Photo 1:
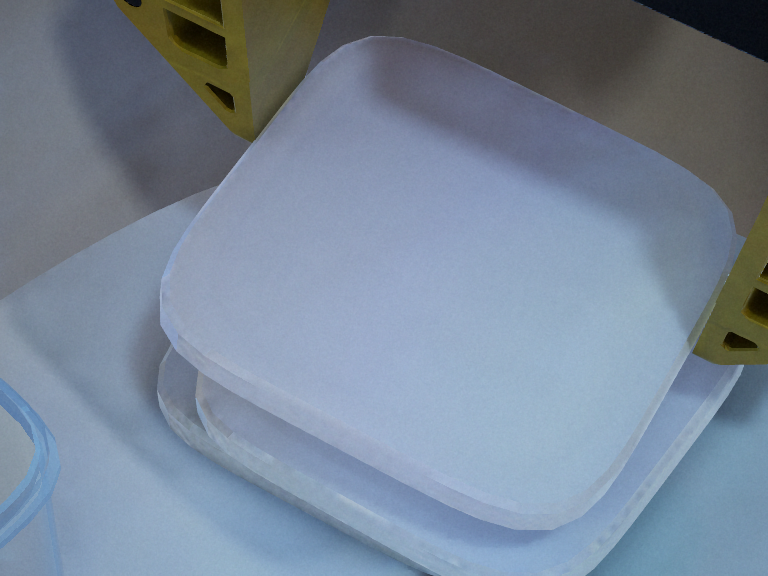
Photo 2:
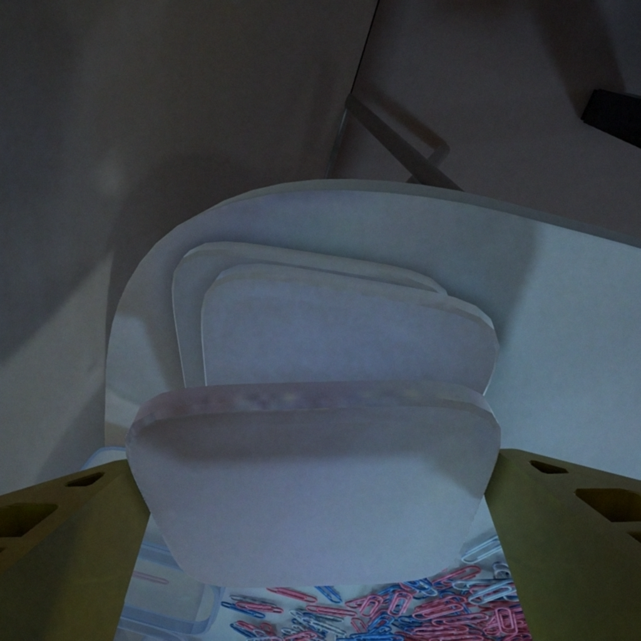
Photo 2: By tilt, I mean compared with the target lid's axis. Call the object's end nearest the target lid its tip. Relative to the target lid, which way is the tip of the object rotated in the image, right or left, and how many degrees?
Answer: Left, 10 degrees

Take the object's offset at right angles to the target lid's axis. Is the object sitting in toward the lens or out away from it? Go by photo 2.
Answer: out

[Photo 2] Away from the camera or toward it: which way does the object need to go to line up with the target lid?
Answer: toward

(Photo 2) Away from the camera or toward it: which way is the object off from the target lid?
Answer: away

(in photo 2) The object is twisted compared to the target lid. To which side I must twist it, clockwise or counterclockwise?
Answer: Clockwise
